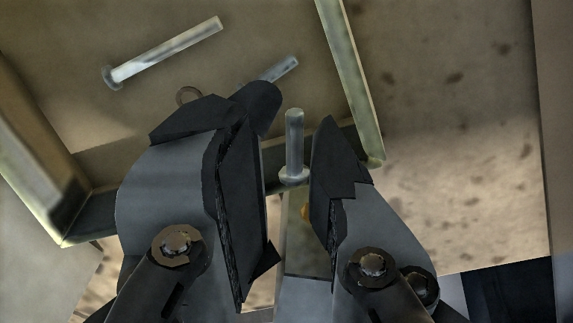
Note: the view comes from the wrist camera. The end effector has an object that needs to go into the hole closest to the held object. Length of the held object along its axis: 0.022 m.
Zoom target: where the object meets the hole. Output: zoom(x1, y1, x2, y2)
zoom(190, 130, 370, 310)
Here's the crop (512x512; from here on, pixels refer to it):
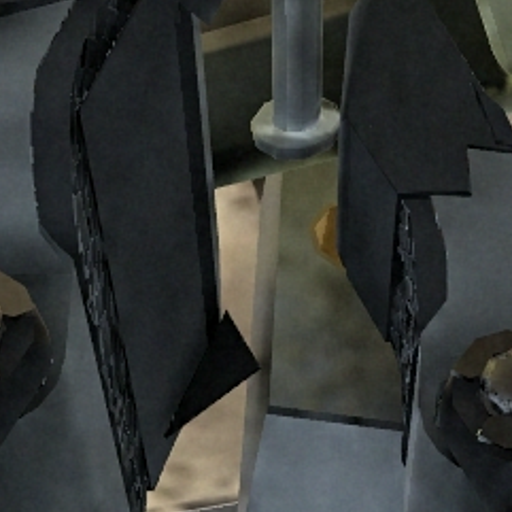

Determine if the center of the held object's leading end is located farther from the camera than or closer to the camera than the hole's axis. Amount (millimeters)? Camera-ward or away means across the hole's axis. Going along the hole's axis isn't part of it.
1 mm farther

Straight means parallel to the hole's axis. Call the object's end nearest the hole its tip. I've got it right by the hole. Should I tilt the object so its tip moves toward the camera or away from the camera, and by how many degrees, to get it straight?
Tip toward the camera, 6.7°

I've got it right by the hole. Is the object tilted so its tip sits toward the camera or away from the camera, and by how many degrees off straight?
Tip away from the camera, 6.7°

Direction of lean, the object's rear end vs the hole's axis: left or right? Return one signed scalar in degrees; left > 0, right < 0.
7.8

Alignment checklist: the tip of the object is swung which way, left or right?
right
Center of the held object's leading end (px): (297, 132)
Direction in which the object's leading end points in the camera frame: [0.01, 0.78, 0.63]
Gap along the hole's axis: 11 mm
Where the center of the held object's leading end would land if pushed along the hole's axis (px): (282, 210)
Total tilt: 10.2°
